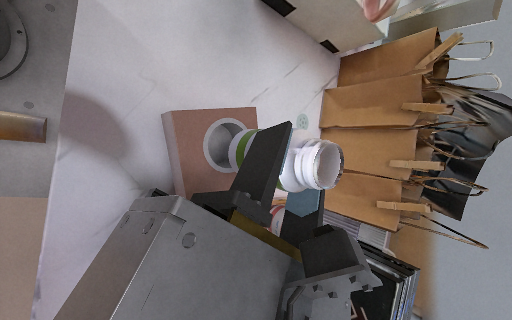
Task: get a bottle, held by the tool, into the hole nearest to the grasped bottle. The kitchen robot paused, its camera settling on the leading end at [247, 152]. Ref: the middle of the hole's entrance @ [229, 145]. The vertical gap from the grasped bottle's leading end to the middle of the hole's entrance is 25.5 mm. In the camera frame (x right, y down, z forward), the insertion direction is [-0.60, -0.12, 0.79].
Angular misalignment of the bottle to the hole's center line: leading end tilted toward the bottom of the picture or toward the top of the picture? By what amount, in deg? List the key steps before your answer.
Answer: Leading end at [247, 152]
50 mm back along its center line: [281, 158]
If it were straight, that would be at [281, 158]
The difference has a component of 0.3 px toward the bottom of the picture
At about 1.19 px/mm, that's 0.3 / 1.19 = 0.3 mm
Its back end leans asin(0.3 / 50) = 0° that way
Answer: 0°

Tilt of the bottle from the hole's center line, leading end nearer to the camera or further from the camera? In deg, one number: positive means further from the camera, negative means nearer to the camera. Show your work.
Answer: If it were straight, the bottle would be seen about 35° from end-on
It's seen about 34° from end-on
Its back end leans 35 - 34 = 1° nearer to the camera, so its leading end points further from the camera
Answer: 1

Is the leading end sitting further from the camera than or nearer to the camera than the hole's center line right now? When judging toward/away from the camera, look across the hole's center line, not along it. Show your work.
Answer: Leading end at [247, 152], hole at [229, 145]
Gap along the axis ≈ 25.5 mm
Pushed straight in, it lands at [235, 151]
Its miss has a component of 6.5 px further from the camera
Scale that way ≈ 0.77 px/mm
Offset = 6.5 / 0.77 = 8.4 mm
Answer: Further
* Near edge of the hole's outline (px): [208, 142]
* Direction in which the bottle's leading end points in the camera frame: [-0.59, -0.12, 0.80]
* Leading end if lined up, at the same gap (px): [241, 147]
